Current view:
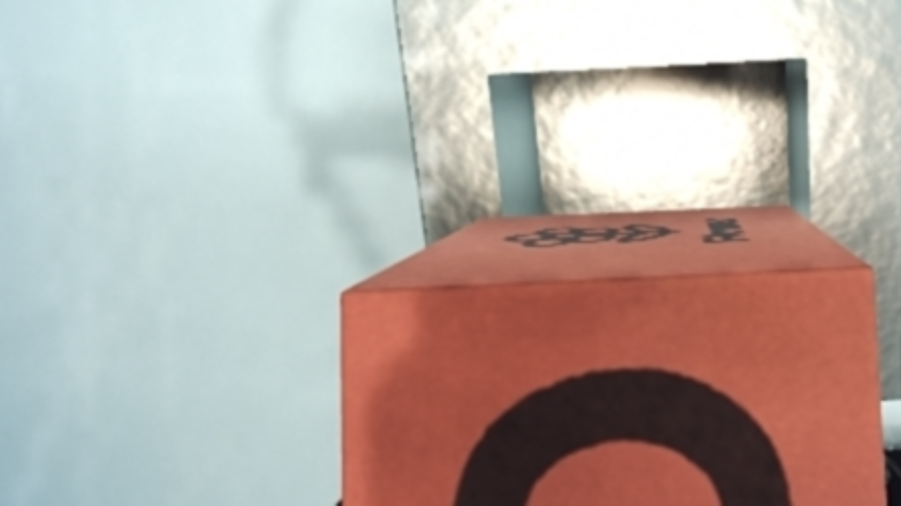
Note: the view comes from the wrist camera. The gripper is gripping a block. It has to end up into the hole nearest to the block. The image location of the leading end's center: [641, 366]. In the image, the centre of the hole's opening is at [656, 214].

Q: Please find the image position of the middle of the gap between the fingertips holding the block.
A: [636, 408]
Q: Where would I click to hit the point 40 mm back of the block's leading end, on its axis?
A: [625, 491]
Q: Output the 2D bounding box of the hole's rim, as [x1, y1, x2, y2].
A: [487, 57, 813, 358]
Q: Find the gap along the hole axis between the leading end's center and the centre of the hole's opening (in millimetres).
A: 12 mm
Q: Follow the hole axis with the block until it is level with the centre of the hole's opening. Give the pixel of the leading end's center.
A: [645, 326]
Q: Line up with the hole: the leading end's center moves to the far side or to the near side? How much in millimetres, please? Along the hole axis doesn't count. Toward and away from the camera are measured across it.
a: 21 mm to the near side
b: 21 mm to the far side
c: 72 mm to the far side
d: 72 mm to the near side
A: a
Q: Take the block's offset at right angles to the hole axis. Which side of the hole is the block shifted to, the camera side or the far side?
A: The far side, 21 mm.
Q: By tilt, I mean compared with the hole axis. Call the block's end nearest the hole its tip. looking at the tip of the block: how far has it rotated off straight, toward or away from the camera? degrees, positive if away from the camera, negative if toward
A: +15°
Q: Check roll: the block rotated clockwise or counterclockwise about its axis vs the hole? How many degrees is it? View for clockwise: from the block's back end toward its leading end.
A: clockwise, 1°
